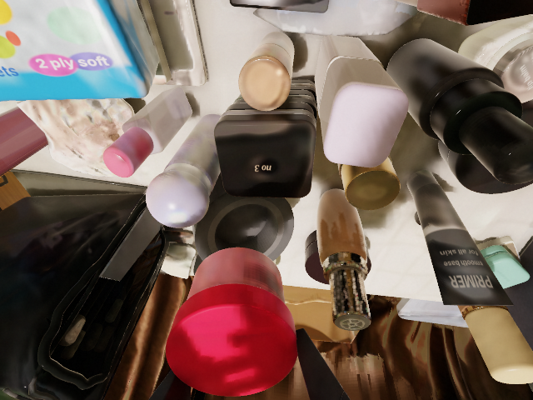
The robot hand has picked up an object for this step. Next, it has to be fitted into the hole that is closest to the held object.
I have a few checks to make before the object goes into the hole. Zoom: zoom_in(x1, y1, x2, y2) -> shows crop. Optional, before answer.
zoom_in(60, 100, 330, 370)
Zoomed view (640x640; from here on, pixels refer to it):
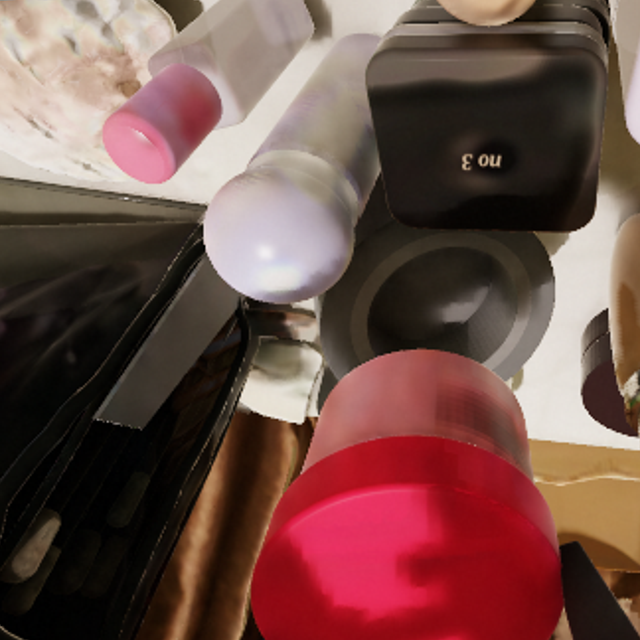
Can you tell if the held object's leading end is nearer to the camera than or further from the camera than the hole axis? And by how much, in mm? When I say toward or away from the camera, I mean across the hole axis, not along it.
Nearer, 16.6 mm
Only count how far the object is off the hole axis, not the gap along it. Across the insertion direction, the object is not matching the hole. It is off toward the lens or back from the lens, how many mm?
Toward the lens, 16.6 mm.
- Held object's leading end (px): [423, 434]
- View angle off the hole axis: 37 degrees
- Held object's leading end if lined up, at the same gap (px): [511, 444]
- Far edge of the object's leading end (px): [454, 507]
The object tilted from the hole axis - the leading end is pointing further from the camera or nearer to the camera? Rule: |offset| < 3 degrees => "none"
Further
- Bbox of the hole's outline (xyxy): [367, 247, 518, 381]
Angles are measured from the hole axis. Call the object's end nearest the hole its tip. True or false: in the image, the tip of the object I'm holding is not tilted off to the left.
True
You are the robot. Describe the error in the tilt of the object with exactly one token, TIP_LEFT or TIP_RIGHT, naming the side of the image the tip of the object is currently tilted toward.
TIP_RIGHT
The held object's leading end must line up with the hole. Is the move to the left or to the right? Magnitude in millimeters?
Right, 18.7 mm
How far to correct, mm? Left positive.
-18.7 mm
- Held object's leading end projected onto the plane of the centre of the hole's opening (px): [376, 302]
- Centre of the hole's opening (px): [445, 317]
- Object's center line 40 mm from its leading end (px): [411, 586]
